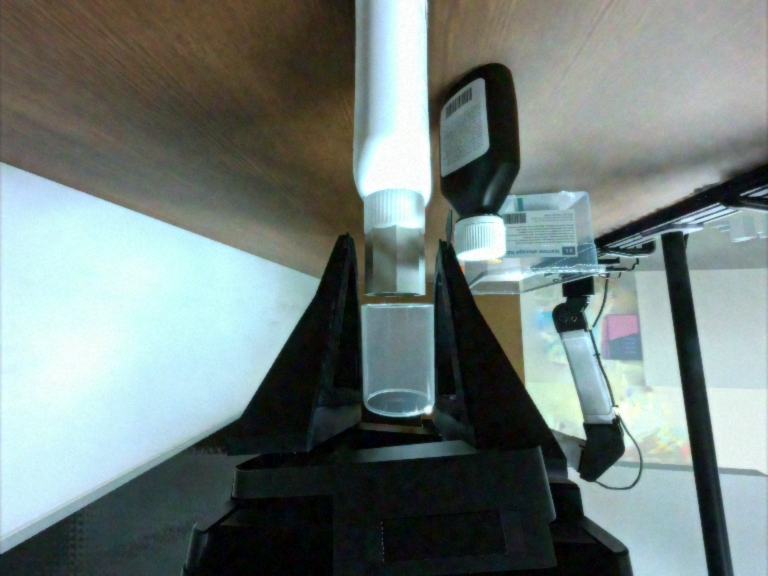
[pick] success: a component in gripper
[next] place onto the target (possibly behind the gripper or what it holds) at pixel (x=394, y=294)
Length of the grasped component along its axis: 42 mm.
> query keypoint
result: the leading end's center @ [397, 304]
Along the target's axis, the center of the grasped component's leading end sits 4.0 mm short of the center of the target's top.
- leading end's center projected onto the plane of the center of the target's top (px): [397, 294]
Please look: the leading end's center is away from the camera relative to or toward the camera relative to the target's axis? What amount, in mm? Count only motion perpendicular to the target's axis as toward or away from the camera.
Can't tell exactly from this view: somewhere between 15.0 mm toward and 8.0 mm away. I'd look again from closer, or from another side.
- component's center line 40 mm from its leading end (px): [398, 398]
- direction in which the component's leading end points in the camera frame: [-0.02, -1.00, 0.03]
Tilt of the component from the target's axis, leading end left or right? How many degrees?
left, 0.6°
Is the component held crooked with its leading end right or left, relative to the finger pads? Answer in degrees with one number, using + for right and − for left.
-1.3
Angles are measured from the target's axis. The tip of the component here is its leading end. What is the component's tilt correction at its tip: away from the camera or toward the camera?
The tip needs 4.0° away from the camera.
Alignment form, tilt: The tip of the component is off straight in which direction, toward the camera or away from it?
The tip is off straight by 4.0° toward the camera.
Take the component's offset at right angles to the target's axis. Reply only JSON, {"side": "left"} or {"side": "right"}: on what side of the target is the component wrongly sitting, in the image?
{"side": "right"}
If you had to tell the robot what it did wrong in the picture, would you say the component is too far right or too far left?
I'd say it's too far right.
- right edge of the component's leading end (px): [433, 303]
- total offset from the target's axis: 2.1 mm
